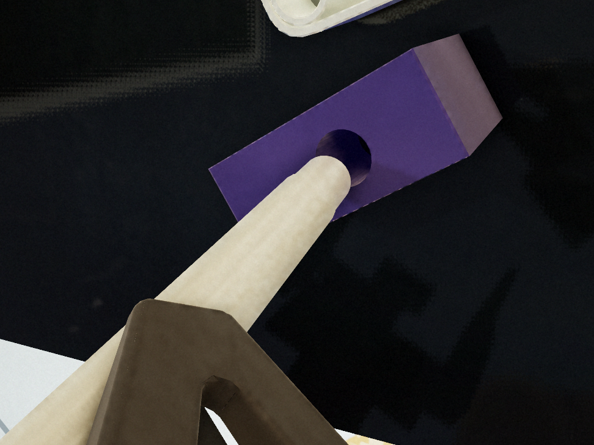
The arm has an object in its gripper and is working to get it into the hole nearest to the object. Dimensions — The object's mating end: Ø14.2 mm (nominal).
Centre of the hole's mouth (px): (343, 158)
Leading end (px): (327, 178)
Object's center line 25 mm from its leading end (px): (295, 213)
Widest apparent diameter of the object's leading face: 50 px
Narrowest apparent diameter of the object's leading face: 46 px
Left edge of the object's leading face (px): (303, 176)
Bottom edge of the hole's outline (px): (342, 187)
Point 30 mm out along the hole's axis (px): (296, 188)
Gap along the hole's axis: 8 mm
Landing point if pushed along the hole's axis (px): (338, 171)
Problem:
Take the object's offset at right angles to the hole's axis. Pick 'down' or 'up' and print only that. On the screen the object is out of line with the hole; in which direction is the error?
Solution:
down
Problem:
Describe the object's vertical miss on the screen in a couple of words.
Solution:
Too far down
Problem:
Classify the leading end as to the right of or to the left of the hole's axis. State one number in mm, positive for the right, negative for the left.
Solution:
-1
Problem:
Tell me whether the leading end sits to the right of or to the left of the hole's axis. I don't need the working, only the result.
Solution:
Left
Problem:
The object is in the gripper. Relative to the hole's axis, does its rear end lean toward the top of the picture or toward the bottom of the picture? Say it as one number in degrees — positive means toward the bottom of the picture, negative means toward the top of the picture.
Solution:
3
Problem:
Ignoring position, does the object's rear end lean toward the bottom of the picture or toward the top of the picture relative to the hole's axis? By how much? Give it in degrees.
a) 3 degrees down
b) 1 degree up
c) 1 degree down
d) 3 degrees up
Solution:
a
